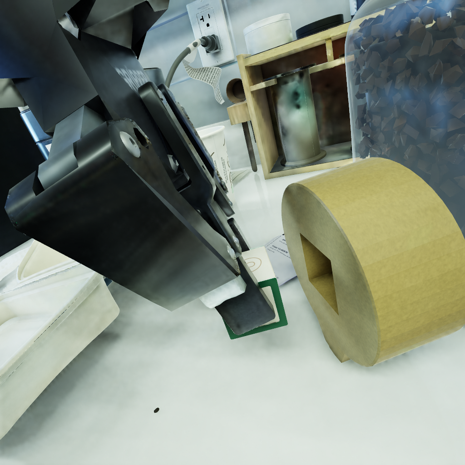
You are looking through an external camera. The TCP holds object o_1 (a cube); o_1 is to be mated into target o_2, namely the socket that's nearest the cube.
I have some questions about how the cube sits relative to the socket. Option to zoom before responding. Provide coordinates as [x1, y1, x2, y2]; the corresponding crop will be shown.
[230, 200, 400, 370]
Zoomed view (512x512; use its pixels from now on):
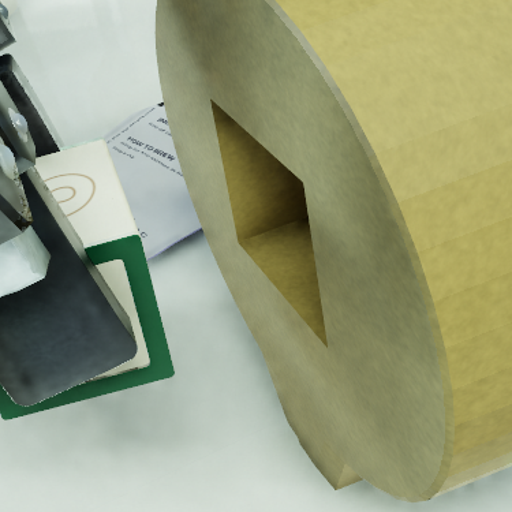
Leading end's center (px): [138, 250]
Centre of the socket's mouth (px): [265, 216]
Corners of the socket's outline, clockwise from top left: [209, 97], [303, 182], [328, 349], [238, 242]
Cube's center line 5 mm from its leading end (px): [110, 258]
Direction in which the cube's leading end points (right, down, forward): [0.96, -0.27, -0.05]
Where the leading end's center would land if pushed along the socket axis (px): [265, 203]
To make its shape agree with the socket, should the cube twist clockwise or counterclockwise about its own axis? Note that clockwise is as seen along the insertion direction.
Counterclockwise
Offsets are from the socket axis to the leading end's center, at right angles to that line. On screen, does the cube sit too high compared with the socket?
Yes
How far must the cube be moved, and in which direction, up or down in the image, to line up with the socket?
2.2 mm down
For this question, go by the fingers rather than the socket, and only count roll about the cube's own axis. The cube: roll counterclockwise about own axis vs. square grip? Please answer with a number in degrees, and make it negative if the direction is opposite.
-1
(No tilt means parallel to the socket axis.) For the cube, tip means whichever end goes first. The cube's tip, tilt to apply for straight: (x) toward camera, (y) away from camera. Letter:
y
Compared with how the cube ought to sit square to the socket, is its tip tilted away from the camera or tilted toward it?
Toward it
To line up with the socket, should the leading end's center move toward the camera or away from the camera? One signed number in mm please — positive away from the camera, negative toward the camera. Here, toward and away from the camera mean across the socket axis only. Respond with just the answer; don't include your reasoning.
2.9
